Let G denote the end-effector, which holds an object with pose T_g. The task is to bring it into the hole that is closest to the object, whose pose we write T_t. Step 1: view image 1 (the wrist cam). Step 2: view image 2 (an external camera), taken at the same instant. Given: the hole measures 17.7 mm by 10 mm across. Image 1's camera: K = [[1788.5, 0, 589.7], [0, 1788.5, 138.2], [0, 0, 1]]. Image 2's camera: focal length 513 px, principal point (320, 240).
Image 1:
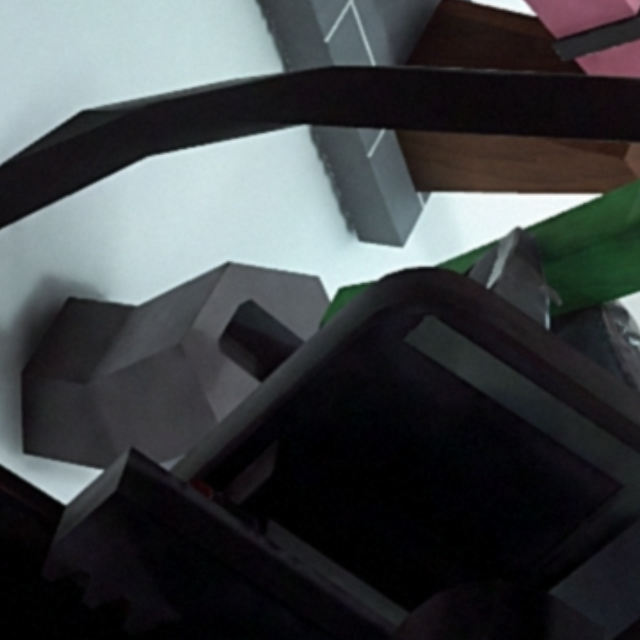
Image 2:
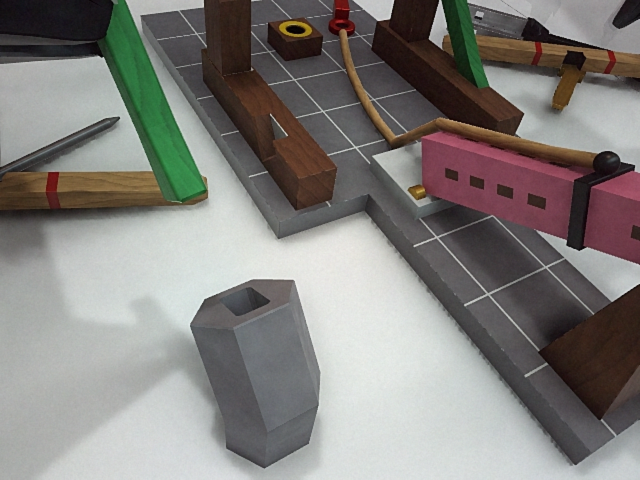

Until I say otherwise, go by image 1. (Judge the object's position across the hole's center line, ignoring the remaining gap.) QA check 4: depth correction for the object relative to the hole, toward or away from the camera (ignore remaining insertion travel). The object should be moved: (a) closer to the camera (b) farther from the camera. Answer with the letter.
b
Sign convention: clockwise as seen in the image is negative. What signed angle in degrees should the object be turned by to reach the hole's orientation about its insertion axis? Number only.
-3
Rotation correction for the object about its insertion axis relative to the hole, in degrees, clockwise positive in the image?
+3
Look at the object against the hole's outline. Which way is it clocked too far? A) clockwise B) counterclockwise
B
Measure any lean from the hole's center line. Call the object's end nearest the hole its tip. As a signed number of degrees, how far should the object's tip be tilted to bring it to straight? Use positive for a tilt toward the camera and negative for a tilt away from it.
+5°
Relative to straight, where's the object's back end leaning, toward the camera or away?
It's leaning toward the camera.
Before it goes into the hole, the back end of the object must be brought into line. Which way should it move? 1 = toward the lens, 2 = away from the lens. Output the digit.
2
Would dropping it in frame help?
No
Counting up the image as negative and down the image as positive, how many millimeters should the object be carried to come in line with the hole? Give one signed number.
-3 mm
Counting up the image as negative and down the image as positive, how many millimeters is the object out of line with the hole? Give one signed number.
+3 mm
